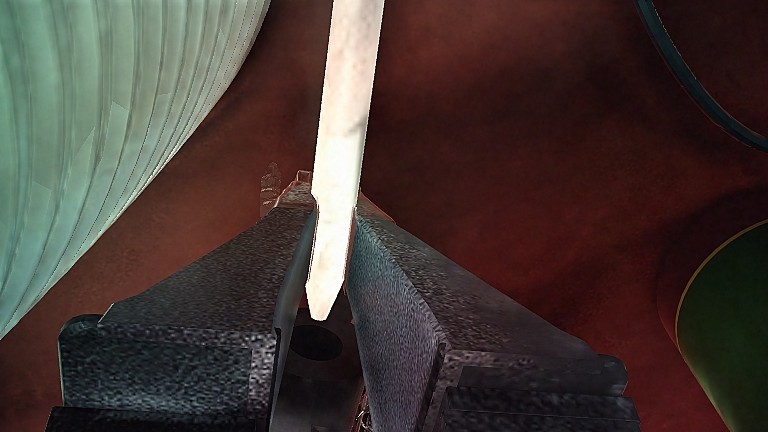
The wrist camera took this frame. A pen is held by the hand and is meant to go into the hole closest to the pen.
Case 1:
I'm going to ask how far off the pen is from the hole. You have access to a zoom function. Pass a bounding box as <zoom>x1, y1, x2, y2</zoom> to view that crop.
<zoom>190, 150, 430, 390</zoom>
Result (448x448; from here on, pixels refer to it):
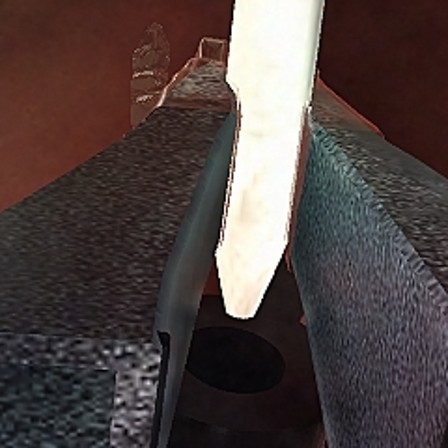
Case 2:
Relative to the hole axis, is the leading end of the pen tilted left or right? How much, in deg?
right, 6°
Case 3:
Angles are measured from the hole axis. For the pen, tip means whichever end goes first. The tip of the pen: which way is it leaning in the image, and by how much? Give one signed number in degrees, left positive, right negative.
-6°
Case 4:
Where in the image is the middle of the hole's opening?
[232, 358]
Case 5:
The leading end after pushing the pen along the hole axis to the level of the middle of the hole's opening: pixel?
[234, 333]
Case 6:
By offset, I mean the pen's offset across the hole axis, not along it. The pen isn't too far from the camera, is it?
Yes, it is.
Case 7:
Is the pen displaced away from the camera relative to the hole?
Yes
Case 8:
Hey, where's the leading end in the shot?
[240, 311]
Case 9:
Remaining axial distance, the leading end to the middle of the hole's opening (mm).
3 mm
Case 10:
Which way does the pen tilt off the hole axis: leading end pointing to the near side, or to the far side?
near side
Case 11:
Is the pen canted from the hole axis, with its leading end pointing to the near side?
yes
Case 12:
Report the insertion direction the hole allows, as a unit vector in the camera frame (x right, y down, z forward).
[-0.24, 0.86, 0.44]
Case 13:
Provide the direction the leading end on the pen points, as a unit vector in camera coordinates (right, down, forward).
[-0.14, 0.93, 0.34]
